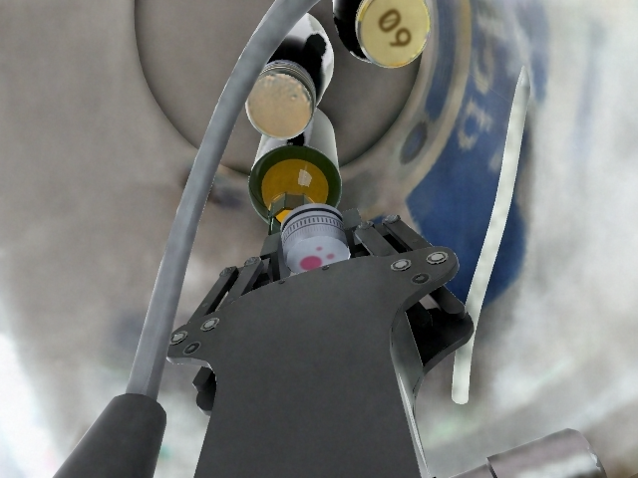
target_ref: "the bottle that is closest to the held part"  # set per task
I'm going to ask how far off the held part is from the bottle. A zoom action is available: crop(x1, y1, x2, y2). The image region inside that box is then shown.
crop(220, 170, 380, 330)
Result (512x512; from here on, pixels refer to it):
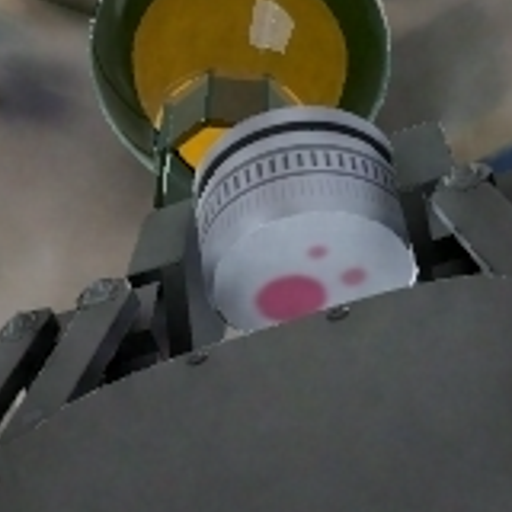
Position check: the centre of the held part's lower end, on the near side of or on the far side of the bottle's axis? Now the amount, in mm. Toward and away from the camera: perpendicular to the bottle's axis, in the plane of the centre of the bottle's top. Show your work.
Leading end at (296, 183), bottle at (231, 187)
Gap along the axis ≈ 4.0 mm
Pushed straight on, it lands at (297, 167)
Its miss has a component of 22.7 px to the near side
Scale that way ≈ 5.82 px/mm
Offset = 22.7 / 5.82 = 3.9 mm
Answer: Near side, 3.9 mm
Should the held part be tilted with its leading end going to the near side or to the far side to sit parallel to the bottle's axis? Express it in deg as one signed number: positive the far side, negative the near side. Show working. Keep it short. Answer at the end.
Leading end at (296, 183)
10 mm back along its center line: (305, 235)
If it were straight, that would be at (296, 224)
The difference has a component of 11.8 px to the far side
At about 6.04 px/mm, that's 11.8 / 6.04 = 2.0 mm
Its rear end leans asin(2.0 / 10) = 12° that way, so its leading end points to the near side
Answer: 12
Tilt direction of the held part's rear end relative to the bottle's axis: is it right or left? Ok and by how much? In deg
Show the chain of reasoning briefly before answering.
Leading end at (296, 183)
10 mm back along its center line: (305, 235)
If it were straight, that would be at (296, 224)
The difference has a component of 10.2 px right
At about 7.39 px/mm, that's 10.2 / 7.39 = 1.4 mm
Its rear end leans asin(1.4 / 10) = 8° that way, so its leading end points left
Answer: Right, 8°
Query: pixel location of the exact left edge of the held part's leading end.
(193, 187)
